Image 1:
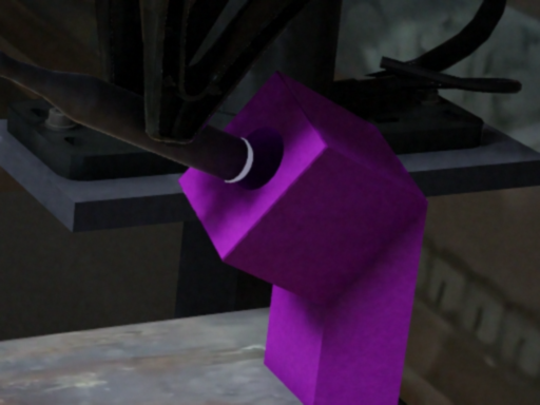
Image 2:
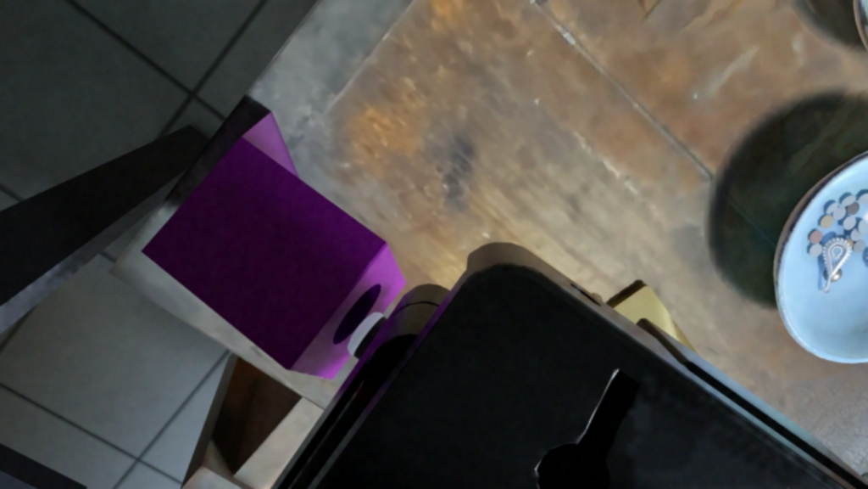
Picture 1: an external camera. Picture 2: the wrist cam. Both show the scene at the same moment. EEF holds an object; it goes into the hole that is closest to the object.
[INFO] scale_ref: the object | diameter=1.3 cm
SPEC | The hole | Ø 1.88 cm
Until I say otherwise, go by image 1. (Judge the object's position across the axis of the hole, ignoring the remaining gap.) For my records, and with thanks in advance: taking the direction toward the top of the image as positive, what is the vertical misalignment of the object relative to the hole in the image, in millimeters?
-3.3 mm
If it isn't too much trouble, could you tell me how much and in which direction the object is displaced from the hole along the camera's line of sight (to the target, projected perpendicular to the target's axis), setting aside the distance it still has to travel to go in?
4.1 mm away from the camera
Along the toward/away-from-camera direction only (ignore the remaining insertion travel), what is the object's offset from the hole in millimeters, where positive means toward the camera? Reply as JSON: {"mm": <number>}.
{"mm": -4.1}
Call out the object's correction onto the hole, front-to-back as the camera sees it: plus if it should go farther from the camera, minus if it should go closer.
-4.1 mm
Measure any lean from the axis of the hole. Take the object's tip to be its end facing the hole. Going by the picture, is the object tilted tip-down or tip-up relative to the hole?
tip-up
